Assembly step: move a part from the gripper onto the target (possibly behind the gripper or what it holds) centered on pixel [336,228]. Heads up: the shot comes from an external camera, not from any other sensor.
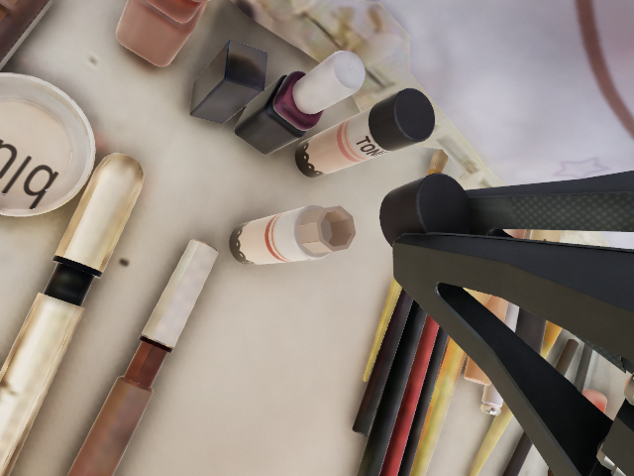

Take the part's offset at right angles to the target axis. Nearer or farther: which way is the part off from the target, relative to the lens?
Farther
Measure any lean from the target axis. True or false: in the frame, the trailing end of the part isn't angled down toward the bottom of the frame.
True
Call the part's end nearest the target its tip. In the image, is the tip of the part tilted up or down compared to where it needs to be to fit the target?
down
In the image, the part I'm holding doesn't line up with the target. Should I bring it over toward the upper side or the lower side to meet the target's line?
upper
